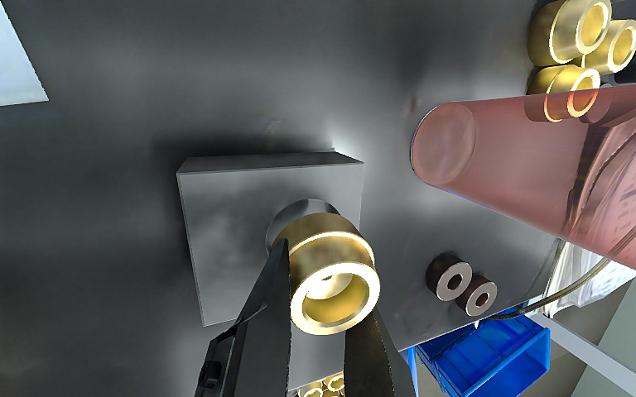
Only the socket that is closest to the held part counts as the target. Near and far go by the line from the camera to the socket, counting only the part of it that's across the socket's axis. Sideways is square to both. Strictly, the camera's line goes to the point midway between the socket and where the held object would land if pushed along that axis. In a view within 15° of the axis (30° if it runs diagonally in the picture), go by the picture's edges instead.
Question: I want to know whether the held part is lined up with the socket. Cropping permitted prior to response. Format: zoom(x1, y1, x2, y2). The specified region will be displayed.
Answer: zoom(210, 150, 410, 350)
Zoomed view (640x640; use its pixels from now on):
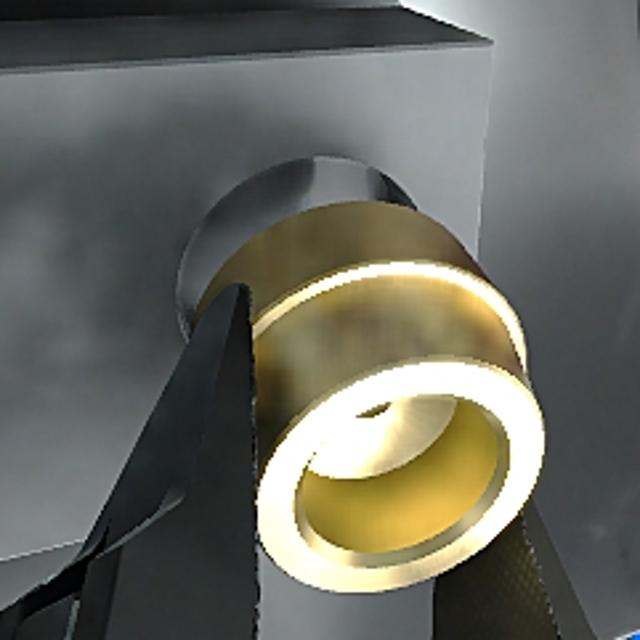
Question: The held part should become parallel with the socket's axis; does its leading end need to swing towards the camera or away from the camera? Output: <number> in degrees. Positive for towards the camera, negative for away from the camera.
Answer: -2
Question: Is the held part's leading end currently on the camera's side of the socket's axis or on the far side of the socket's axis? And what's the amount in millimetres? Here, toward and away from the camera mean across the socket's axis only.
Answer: 3.0 mm to the camera's side
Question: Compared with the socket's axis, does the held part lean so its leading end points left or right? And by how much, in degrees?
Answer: 6 deg right
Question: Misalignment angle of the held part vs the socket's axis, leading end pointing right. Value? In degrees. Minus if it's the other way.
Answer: 6
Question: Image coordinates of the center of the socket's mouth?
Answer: (309,281)
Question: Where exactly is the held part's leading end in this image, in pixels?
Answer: (340,331)
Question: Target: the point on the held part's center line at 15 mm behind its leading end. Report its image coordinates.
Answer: (372,407)
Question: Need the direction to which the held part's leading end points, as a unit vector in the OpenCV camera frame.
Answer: [-0.26, -0.41, 0.88]
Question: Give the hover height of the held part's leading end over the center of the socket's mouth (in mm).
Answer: 19.2
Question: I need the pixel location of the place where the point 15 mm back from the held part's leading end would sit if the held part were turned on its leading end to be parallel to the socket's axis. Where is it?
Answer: (382,396)
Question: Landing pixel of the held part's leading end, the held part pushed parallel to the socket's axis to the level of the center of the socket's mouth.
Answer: (299,268)
